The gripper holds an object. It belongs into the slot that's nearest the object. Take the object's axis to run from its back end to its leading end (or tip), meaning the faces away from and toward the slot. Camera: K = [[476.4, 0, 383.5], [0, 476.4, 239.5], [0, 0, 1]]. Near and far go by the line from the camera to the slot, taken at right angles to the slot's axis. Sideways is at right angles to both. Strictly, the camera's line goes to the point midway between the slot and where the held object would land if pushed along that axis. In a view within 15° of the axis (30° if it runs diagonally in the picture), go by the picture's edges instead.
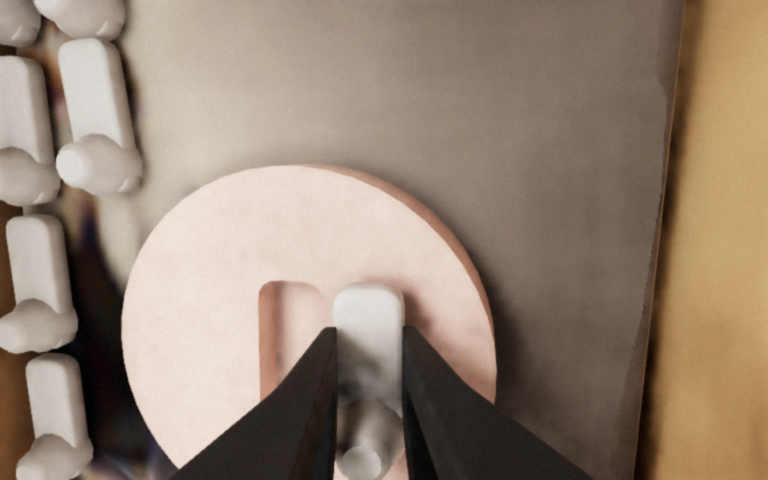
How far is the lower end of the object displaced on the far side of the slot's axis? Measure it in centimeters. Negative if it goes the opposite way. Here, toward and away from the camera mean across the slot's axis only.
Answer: -1.67
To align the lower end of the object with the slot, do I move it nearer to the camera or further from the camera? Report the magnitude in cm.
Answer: further, 1.67 cm
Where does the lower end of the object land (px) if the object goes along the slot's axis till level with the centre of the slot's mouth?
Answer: x=376, y=358
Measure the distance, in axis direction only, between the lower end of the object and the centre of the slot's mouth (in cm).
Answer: 0.58 cm
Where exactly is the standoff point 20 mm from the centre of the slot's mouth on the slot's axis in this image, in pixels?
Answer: x=261, y=402
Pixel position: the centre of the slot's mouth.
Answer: x=293, y=365
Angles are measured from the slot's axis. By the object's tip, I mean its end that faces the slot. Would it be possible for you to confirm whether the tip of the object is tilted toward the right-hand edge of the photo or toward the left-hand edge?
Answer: It is tilted toward the left-hand edge.
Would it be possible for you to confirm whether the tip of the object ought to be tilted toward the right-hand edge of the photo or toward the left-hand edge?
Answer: It ought to be tilted toward the right-hand edge.
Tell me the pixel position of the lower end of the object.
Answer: x=371, y=368
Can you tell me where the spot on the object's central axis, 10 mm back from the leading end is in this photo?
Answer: x=366, y=387
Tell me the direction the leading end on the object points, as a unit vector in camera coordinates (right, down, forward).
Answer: [0.11, -0.18, 0.98]
